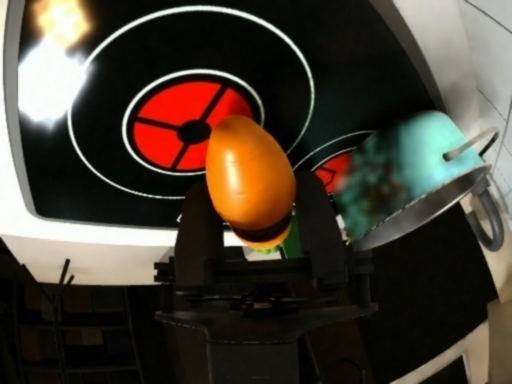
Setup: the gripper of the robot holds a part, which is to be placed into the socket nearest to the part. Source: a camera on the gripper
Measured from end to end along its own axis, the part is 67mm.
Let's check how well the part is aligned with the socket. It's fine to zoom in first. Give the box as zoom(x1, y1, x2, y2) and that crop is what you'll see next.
zoom(140, 80, 340, 280)
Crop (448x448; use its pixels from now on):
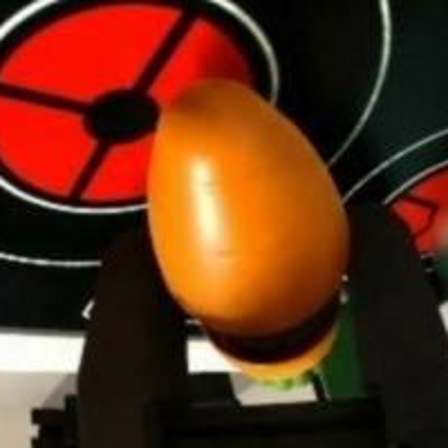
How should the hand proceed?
Tilt the part's tail end 2.8 deg away from the viewer, pivoting on its leading end. Shift the part 1.6 mm to the left and 2.3 mm away from the viewer. Then guide it straight in.
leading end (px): (270, 285)
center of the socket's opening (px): (266, 295)
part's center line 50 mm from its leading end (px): (228, 168)
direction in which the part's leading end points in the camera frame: [0.14, 0.42, 0.90]
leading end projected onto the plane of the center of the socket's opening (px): (275, 301)
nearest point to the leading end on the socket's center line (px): (260, 279)
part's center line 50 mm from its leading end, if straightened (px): (224, 156)
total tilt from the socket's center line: 2.8 deg
